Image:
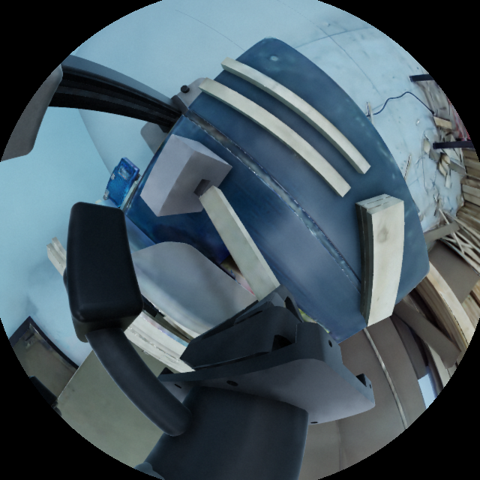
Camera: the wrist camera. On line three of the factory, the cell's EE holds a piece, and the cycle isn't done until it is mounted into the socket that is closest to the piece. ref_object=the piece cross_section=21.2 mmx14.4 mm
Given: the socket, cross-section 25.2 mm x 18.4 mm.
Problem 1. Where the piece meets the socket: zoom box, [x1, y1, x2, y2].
[180, 130, 300, 250]
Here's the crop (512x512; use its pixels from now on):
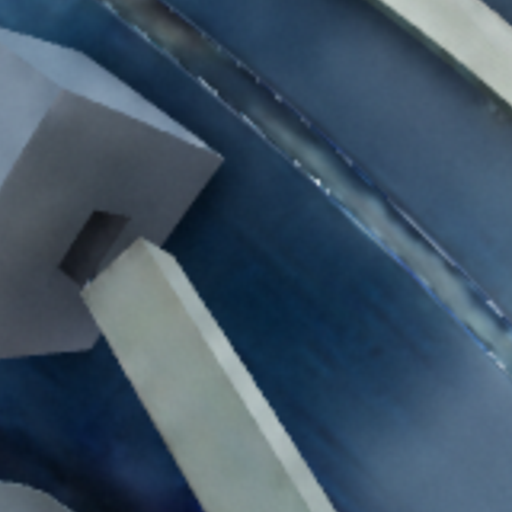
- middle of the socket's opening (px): [88, 251]
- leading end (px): [126, 273]
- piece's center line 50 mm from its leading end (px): [217, 425]
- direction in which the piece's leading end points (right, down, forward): [-0.49, -0.80, 0.35]
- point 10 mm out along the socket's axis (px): [112, 273]
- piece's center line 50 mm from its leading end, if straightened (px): [268, 403]
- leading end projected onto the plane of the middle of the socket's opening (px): [88, 239]

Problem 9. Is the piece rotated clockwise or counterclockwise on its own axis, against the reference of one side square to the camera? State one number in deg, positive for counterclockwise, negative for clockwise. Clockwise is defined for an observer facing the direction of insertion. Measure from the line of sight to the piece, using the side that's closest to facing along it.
+20.6

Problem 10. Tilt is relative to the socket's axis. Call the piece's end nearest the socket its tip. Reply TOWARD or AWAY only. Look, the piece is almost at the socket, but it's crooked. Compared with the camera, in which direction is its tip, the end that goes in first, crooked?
AWAY

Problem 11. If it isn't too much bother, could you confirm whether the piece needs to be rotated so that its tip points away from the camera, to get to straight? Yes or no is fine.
No

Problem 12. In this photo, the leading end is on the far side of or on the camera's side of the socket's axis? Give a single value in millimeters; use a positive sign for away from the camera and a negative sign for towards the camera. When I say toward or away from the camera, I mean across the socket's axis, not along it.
-4.6

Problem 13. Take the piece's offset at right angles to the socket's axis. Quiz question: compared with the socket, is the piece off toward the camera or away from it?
Toward it
